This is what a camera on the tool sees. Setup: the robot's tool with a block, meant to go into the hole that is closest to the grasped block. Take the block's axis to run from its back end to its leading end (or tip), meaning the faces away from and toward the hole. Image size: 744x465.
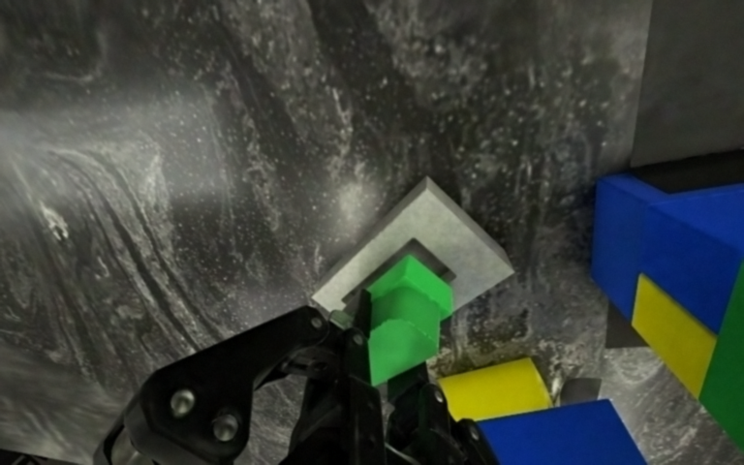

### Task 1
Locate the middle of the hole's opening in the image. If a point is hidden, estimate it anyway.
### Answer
(395, 289)
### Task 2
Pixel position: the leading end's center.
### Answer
(393, 299)
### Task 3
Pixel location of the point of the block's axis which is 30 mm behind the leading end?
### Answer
(382, 342)
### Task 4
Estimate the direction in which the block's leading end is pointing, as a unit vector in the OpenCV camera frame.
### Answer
[0.24, -0.51, 0.83]
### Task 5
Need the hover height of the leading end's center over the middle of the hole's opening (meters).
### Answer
0.0069 m
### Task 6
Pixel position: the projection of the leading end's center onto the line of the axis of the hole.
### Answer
(393, 296)
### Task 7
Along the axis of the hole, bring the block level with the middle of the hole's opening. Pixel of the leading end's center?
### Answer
(394, 292)
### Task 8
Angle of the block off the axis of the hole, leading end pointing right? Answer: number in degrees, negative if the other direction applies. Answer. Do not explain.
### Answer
+3
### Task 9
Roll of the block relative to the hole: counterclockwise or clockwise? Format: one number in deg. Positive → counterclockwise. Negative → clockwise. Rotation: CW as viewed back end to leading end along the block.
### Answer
+2
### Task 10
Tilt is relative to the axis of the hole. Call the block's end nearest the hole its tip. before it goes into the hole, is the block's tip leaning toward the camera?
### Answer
yes
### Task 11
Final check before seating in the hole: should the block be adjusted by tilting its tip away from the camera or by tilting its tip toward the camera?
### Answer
It should be adjusted by tilting its tip 5° away from the camera.
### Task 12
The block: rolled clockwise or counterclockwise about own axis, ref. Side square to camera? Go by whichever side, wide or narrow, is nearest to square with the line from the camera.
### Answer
Clockwise
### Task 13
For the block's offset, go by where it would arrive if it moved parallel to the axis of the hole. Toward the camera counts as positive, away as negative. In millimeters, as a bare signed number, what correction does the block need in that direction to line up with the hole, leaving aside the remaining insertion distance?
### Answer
2.2
